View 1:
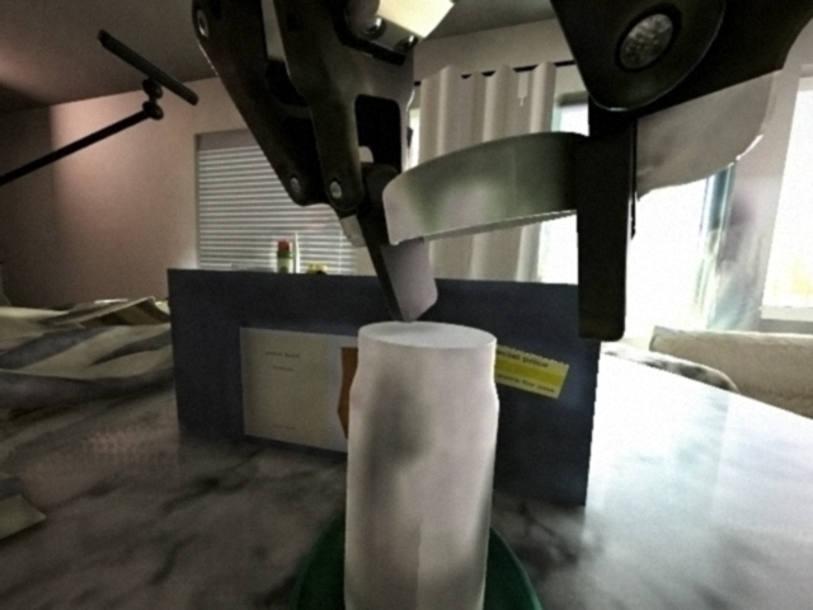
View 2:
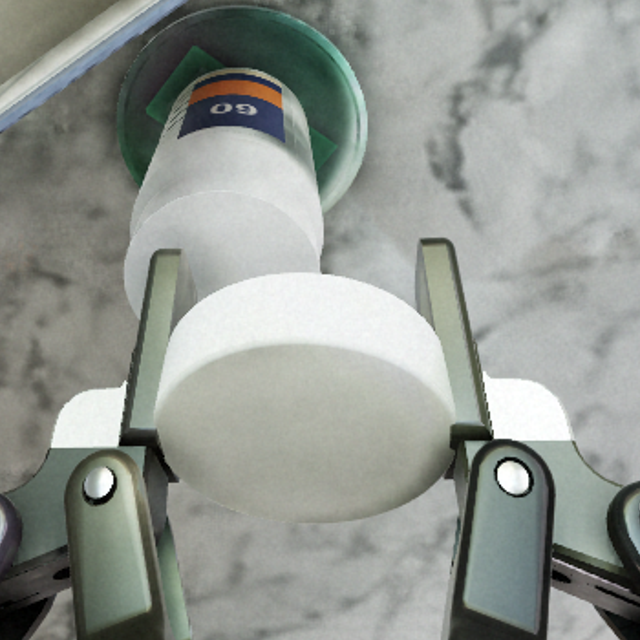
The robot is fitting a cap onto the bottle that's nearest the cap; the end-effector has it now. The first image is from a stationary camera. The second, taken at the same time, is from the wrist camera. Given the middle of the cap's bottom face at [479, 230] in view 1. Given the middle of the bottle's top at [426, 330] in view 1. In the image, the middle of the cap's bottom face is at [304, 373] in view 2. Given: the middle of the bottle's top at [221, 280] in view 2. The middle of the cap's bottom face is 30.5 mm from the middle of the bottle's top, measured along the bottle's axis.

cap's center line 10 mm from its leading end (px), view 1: [476, 191]
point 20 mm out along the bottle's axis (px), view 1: [429, 269]
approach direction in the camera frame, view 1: [-0.05, 1.00, 0.08]
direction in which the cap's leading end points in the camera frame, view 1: [0.15, 0.97, 0.20]
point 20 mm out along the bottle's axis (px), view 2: [215, 338]
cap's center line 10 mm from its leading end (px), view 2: [303, 424]
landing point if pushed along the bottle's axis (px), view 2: [296, 277]
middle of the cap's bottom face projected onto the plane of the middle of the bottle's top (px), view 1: [471, 340]
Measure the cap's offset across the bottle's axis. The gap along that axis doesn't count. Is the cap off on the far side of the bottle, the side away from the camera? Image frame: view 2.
No
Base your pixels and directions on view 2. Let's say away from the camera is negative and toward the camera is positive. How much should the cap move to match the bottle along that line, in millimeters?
-0.9 mm
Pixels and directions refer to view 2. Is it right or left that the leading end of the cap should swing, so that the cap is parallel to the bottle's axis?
left
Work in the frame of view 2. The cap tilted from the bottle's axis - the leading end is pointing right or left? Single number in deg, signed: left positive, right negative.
-3
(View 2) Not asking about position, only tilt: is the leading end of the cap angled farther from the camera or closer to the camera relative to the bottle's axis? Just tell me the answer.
closer
